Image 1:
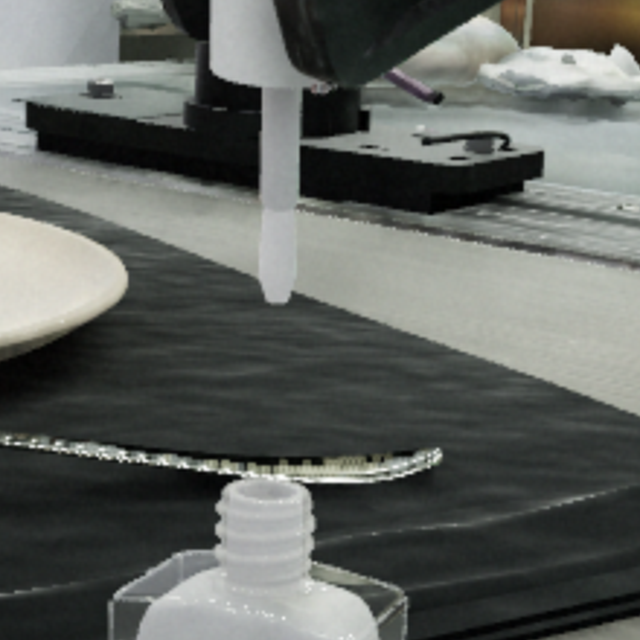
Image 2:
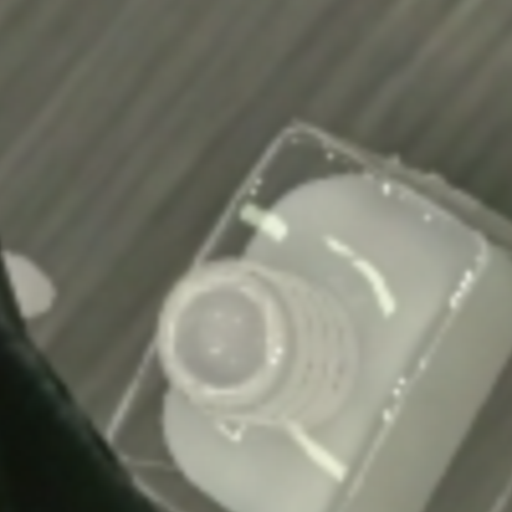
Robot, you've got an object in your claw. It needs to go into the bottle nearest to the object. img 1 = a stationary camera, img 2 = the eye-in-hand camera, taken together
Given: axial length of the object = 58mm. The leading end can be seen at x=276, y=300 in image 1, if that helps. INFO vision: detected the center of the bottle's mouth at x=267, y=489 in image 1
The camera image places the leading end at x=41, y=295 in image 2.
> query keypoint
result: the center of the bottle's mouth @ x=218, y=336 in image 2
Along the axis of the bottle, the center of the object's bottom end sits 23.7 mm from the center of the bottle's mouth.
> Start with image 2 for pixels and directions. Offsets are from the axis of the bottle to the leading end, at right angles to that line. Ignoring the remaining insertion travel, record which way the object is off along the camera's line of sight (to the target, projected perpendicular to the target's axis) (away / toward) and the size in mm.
Away, 2 mm
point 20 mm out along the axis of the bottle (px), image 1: x=275, y=327
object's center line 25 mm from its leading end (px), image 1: x=281, y=90
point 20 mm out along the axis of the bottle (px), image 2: x=94, y=305
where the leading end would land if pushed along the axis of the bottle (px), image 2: x=192, y=332
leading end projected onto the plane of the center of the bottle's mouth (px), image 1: x=267, y=495
